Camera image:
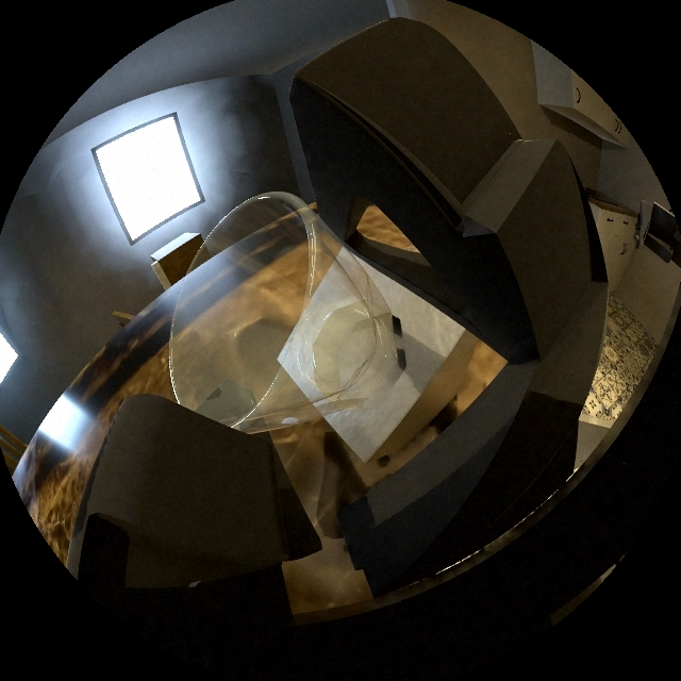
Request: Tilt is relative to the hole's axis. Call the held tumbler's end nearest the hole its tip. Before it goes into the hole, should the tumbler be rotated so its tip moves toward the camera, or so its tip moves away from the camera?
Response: It should be rotated so its tip moves toward the camera.
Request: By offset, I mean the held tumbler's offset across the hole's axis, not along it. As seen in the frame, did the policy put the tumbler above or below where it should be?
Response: Above
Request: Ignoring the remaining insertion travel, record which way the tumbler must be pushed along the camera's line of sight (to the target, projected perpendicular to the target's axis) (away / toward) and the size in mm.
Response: Away, 6 mm
